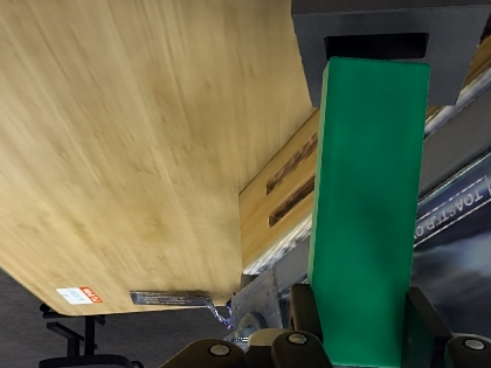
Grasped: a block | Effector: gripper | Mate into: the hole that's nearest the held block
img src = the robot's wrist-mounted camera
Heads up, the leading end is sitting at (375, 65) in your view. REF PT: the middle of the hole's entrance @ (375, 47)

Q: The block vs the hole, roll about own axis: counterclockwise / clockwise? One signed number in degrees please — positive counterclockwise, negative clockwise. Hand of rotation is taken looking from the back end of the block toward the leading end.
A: -13
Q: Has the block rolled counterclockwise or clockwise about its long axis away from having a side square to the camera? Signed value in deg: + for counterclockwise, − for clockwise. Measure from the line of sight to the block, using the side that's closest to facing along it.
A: -12
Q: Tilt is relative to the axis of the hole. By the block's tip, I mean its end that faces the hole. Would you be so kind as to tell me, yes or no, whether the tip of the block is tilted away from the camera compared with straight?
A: No
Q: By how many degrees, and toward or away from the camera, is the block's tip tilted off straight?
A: 10 degrees, toward the camera.
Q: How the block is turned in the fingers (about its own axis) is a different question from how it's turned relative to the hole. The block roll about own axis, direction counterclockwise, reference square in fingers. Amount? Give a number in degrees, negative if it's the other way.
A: -2
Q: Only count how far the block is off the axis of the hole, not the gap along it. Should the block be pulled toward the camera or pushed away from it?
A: pushed
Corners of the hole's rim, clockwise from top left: (323, 36), (430, 32), (424, 58), (326, 61)
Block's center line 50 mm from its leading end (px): (361, 232)
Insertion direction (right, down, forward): [0.08, -0.99, 0.09]
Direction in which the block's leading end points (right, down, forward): [0.07, -0.99, -0.09]
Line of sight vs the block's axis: 73°
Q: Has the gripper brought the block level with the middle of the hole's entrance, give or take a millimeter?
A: No
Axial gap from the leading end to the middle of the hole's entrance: 8 mm
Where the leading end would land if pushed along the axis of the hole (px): (376, 41)
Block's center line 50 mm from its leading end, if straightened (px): (365, 230)
